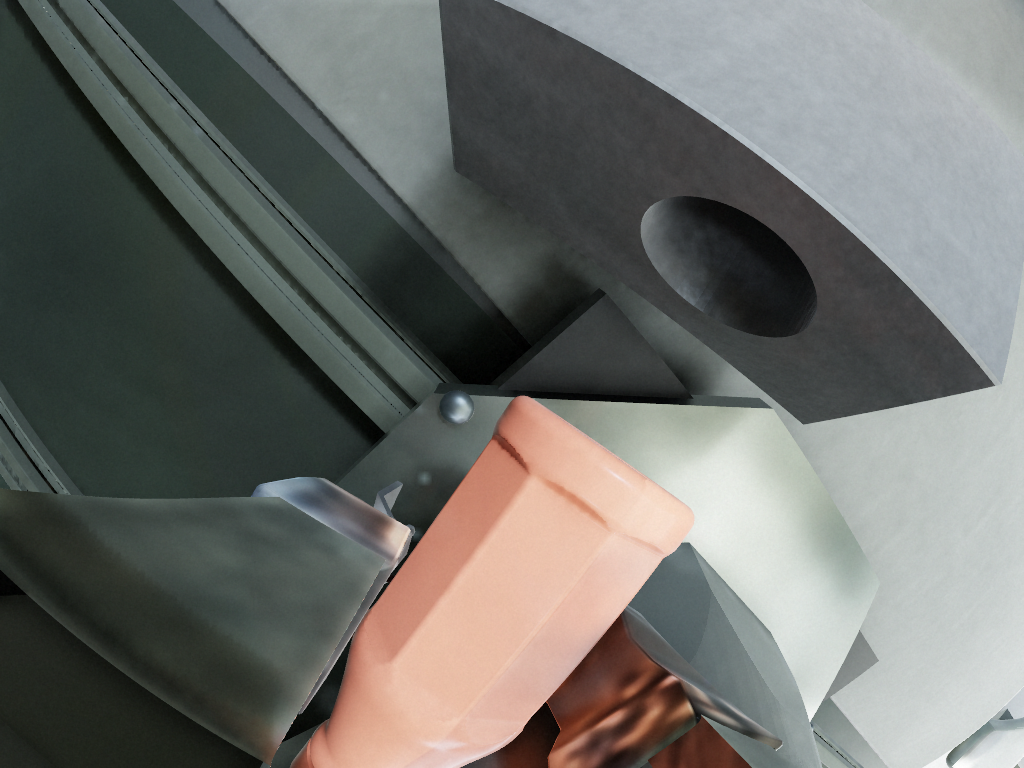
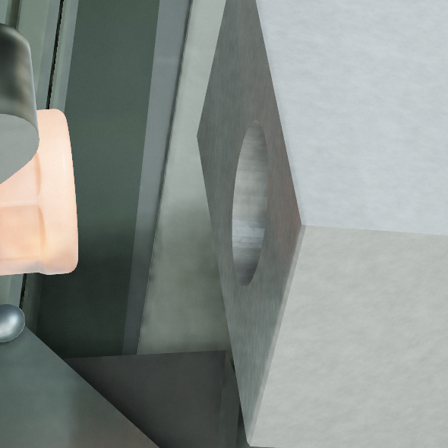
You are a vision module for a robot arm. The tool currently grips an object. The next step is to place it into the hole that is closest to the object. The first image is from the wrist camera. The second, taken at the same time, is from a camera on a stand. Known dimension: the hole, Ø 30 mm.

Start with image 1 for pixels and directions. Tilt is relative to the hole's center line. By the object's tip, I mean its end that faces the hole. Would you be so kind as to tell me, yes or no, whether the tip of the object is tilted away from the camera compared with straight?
No
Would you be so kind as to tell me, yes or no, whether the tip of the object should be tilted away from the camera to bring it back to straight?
Yes
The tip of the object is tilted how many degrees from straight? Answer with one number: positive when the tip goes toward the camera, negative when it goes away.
+10.0°
